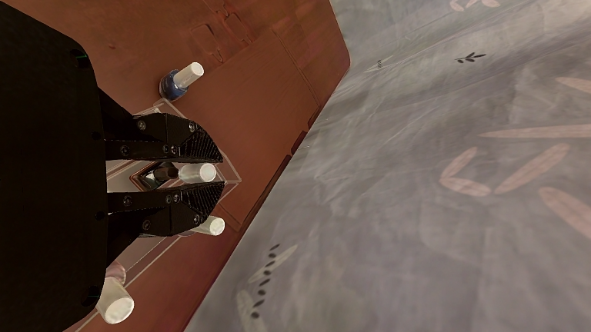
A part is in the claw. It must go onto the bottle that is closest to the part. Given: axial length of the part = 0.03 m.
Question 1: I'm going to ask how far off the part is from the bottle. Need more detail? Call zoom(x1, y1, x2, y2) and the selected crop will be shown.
zoom(150, 120, 250, 220)
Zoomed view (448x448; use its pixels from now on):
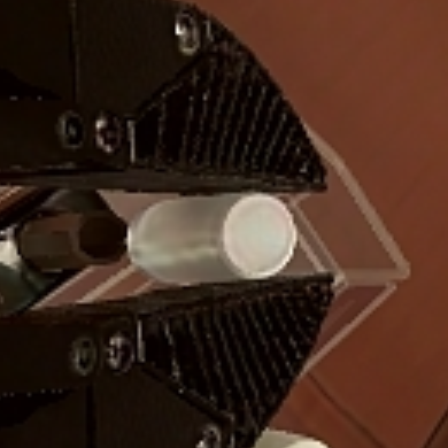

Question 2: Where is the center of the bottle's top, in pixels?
(100, 237)

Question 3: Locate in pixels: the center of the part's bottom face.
(168, 241)

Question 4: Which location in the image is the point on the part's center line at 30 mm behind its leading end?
(260, 235)

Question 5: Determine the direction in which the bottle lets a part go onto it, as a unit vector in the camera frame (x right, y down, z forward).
[-0.77, 0.06, 0.63]

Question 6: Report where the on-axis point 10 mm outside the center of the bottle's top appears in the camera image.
(121, 235)

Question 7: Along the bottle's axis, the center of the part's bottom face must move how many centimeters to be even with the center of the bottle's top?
2.3 cm

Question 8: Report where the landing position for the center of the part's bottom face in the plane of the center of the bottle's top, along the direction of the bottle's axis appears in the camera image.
(119, 246)

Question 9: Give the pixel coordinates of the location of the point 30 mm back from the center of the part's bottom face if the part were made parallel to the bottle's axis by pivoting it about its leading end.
(245, 234)

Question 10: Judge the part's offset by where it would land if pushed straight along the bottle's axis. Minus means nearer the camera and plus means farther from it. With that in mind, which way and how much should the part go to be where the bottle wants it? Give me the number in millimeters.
-3 mm

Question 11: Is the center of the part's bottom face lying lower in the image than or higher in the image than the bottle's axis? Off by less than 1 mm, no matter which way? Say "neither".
lower

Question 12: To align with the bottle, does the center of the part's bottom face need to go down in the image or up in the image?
up

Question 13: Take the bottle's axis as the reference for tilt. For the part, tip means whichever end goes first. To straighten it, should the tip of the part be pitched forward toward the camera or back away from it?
The tip should be pitched back away from the camera.
